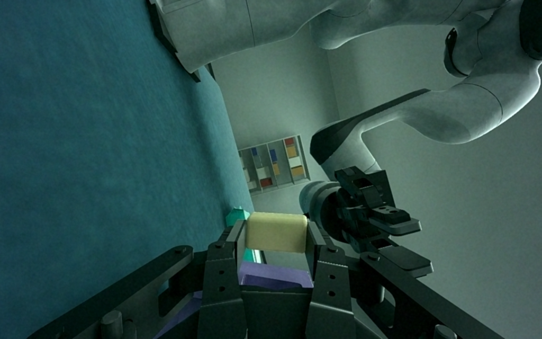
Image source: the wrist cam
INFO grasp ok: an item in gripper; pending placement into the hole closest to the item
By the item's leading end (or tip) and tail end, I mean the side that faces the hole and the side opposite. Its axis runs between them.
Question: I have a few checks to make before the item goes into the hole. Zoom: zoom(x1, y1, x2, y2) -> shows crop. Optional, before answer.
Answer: zoom(220, 180, 350, 310)
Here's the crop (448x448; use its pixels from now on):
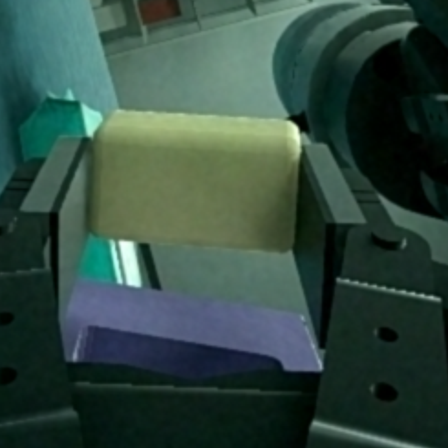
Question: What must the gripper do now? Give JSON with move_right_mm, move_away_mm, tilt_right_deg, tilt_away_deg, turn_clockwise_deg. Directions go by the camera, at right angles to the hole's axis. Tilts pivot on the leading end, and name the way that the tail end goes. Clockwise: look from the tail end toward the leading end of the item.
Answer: {"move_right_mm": 2.2, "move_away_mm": 0.3, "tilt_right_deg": 8, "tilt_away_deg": 9, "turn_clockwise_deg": -7}
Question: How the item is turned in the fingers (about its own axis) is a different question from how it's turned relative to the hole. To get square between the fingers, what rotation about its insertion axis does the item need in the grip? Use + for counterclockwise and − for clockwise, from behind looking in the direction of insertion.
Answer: 6°
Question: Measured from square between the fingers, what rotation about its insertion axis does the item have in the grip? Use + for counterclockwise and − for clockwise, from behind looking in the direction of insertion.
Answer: -6°
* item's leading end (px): [192, 233]
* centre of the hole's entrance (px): [181, 360]
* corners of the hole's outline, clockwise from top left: [82, 323], [280, 357], [293, 402], [70, 364]
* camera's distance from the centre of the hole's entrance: 17.2 cm
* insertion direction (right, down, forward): [-0.16, 0.99, -0.04]
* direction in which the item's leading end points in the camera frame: [-0.01, 0.99, 0.10]
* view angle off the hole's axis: 63 degrees
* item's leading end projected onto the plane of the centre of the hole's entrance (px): [171, 359]
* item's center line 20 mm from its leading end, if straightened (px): [207, 140]
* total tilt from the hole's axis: 12 degrees
